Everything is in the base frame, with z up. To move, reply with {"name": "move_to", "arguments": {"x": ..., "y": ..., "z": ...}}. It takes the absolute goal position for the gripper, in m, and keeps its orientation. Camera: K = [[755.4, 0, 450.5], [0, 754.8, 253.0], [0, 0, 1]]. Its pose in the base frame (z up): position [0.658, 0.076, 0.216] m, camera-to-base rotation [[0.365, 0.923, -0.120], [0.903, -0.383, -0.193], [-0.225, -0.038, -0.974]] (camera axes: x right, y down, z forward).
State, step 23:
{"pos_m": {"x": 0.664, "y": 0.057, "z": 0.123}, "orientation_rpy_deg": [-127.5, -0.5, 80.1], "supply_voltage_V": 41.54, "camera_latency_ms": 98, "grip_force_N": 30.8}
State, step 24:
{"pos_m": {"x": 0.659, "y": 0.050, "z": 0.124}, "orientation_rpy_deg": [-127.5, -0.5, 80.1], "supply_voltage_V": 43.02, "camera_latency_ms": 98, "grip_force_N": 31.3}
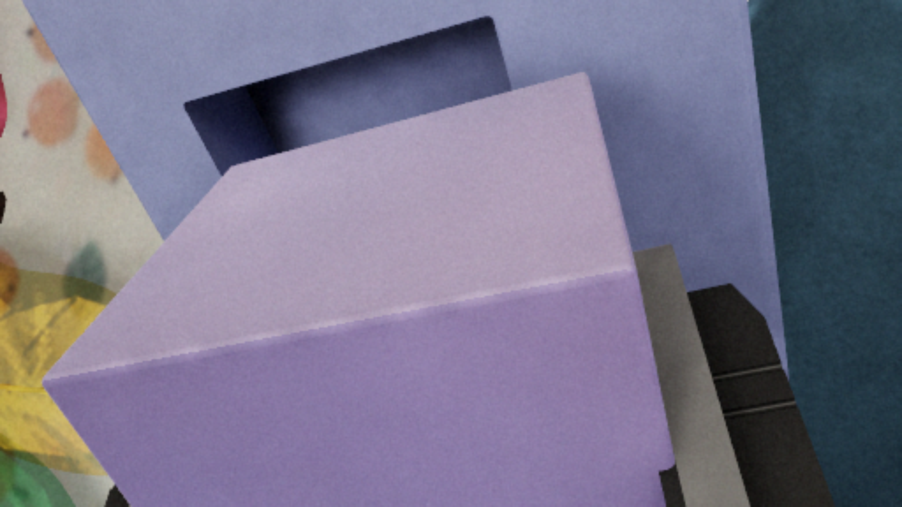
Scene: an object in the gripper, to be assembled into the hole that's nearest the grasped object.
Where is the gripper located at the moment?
{"x": 0.659, "y": 0.050, "z": 0.124}
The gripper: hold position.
{"name": "move_to", "arguments": {"x": 0.659, "y": 0.050, "z": 0.124}}
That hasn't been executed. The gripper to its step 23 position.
{"name": "move_to", "arguments": {"x": 0.664, "y": 0.057, "z": 0.123}}
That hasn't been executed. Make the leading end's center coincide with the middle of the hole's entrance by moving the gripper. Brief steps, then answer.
Now at {"x": 0.659, "y": 0.050, "z": 0.124}
Move by {"x": -0.017, "y": -0.009, "z": -0.012}
x: 0.659 - 0.017 = 0.642
y: 0.050 - 0.009 = 0.041
z: 0.124 - 0.012 = 0.112
Answer: {"name": "move_to", "arguments": {"x": 0.642, "y": 0.041, "z": 0.112}}
